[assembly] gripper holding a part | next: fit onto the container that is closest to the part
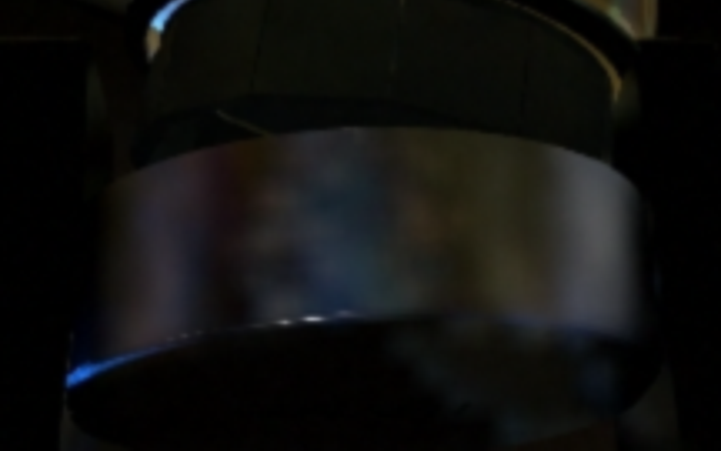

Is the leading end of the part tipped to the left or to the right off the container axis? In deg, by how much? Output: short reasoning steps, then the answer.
Leading end at (360, 236)
10 mm back along its center line: (364, 369)
If it were straight, that would be at (340, 368)
The difference has a component of 23.9 px to the right
At about 13.77 px/mm, that's 23.9 / 13.77 = 1.7 mm
Its back end leans asin(1.7 / 10) = 10° that way, so its leading end points to the left
Answer: 10 degrees left
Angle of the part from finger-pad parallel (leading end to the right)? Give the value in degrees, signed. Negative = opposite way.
0
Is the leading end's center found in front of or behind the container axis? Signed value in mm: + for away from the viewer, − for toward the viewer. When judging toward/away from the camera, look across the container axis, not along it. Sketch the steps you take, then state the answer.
Leading end at (360, 236), container at (369, 194)
Gap along the axis ≈ 4.1 mm
Pushed straight on, it lands at (368, 185)
Its miss has a component of 8.8 px toward the viewer
Scale that way ≈ 4.55 px/mm
Offset = 8.8 / 4.55 = 1.9 mm
Answer: -1.9
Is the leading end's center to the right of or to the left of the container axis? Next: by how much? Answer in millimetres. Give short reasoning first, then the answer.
Leading end at (360, 236), container at (369, 194)
Gap along the axis ≈ 4.1 mm
Pushed straight on, it lands at (368, 185)
Its miss has a component of 2.6 px to the left
Scale that way ≈ 12.89 px/mm
Offset = 2.6 / 12.89 = 0.2 mm
Answer: 0.2 mm left
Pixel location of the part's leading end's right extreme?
(640, 228)
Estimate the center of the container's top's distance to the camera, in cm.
12.7 cm
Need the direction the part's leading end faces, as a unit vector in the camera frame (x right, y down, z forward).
[-0.06, -0.87, 0.50]
